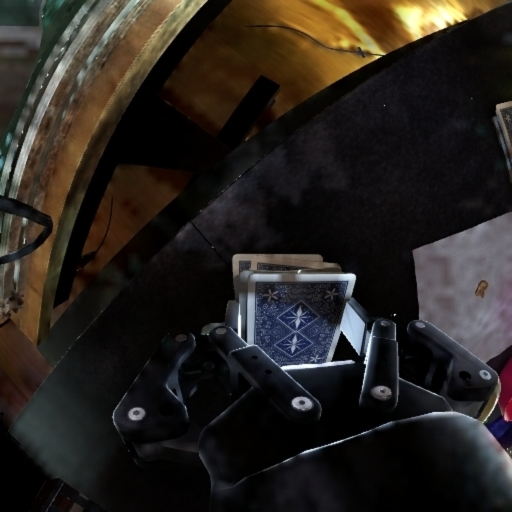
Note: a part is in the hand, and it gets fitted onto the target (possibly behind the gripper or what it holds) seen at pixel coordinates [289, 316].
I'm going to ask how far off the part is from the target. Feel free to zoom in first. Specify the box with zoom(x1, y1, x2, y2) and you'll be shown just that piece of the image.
zoom(140, 220, 370, 450)
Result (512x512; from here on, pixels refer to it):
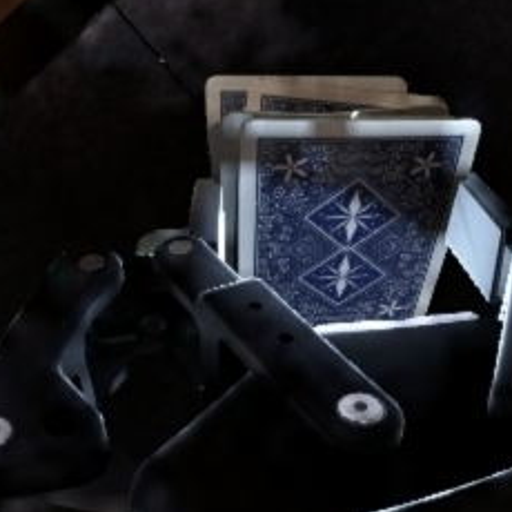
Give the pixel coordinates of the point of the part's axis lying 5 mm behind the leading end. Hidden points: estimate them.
(333, 248)
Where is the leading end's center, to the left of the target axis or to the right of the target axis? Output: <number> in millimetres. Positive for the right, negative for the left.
-1.0
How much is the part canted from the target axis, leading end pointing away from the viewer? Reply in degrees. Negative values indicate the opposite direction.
-14.0
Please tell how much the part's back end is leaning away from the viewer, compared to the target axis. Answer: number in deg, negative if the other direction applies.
14.0
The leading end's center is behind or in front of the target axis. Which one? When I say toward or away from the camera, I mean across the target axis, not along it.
In front
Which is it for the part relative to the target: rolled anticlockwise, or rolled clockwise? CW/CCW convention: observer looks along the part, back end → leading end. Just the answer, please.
Anticlockwise
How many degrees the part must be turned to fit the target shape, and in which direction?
4.8° clockwise
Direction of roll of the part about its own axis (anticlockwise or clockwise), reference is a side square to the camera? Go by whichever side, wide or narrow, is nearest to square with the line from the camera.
Clockwise
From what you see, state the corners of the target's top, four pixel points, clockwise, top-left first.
(247, 77), (449, 97), (398, 323), (228, 309)
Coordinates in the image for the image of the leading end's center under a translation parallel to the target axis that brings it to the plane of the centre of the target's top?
(328, 204)
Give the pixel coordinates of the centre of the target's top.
(332, 215)
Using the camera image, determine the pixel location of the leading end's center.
(331, 237)
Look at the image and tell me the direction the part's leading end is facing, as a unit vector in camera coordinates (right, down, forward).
[-0.02, -0.48, 0.88]
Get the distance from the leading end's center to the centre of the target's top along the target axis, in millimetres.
21.7
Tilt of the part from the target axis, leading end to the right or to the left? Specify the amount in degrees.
3.6° left
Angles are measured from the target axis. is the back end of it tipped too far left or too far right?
right
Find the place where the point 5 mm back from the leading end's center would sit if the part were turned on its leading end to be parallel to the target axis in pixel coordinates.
(331, 245)
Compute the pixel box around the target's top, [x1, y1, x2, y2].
[228, 77, 449, 323]
